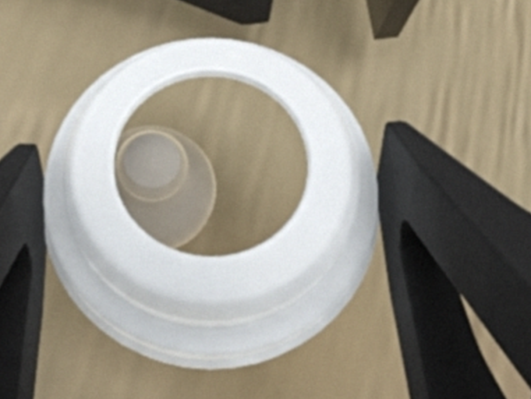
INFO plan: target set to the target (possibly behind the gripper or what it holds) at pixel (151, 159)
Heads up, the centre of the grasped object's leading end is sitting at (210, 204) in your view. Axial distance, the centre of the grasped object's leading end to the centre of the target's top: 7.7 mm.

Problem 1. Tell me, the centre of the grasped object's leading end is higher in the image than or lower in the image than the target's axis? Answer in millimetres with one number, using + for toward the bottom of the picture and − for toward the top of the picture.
+8.7
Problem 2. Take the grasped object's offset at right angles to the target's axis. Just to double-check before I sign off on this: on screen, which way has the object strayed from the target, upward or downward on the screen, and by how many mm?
Downward, 8.7 mm
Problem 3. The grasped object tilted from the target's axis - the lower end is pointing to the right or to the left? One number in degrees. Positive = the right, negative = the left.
+3.8
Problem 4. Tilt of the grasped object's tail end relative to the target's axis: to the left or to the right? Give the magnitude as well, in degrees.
3.8° left
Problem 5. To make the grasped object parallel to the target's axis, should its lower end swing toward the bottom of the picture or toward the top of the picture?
up
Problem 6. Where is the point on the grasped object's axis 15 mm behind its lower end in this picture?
(211, 178)
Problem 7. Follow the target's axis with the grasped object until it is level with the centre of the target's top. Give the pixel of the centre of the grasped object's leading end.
(207, 212)
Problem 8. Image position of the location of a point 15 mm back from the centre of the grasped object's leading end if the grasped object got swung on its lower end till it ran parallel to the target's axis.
(218, 185)
